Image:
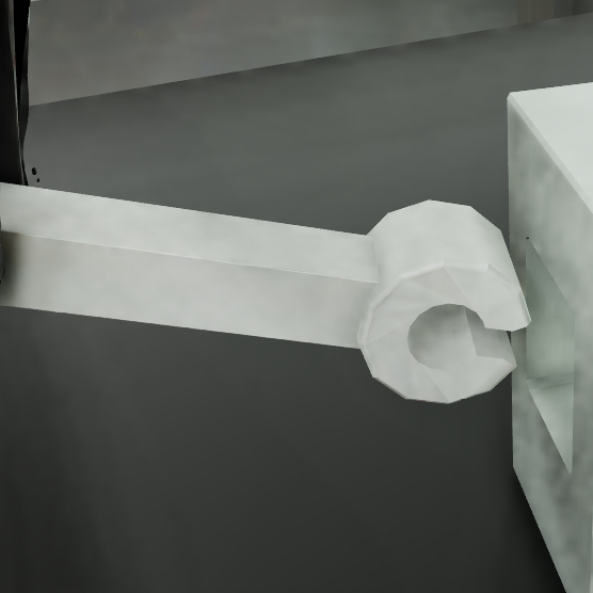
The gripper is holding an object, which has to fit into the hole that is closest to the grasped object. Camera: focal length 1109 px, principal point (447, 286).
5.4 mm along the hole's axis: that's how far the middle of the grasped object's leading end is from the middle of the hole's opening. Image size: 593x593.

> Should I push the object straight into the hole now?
Not yet. Tilt the object's back end 16° toward the bottom of the picture and 5° to the far side, pivoting on its leading end. Move the object 7 mm toward the bottom of the picture and 4 mm to the far side. Then guide it straight in.

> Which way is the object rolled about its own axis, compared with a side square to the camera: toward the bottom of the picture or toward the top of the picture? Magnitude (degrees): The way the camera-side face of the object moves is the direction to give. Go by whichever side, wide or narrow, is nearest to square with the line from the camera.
30° down

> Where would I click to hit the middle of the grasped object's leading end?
(513, 311)

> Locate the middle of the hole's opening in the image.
(548, 353)

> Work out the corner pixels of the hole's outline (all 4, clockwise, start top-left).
(525, 232), (575, 314), (571, 478), (526, 385)

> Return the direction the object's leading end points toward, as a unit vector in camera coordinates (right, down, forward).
[0.97, 0.13, 0.23]

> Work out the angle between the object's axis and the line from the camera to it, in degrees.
73

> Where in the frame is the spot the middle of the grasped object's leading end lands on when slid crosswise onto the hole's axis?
(515, 359)

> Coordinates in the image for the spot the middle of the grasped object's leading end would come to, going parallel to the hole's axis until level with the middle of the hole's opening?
(546, 306)

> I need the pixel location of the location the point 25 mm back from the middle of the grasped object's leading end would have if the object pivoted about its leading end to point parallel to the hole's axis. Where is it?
(355, 336)

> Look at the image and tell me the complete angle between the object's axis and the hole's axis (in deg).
17
